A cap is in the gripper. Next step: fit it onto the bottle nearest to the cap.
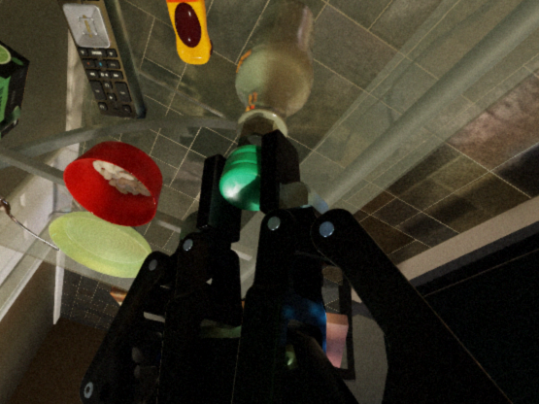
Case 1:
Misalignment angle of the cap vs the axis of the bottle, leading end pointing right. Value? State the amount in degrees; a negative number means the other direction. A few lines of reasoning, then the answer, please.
Leading end at [254, 166]
10 mm back along its center line: [250, 181]
If it were straight, that would be at [250, 181]
The difference has a component of 0.0 px left
At about 2.29 px/mm, that's 0.0 / 2.29 = 0.0 mm
Its tail end leans asin(0.0 / 10) = 0° that way
=> 0
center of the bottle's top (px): [257, 150]
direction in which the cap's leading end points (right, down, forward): [0.18, -0.69, 0.70]
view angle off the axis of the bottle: 40°
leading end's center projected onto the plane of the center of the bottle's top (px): [257, 152]
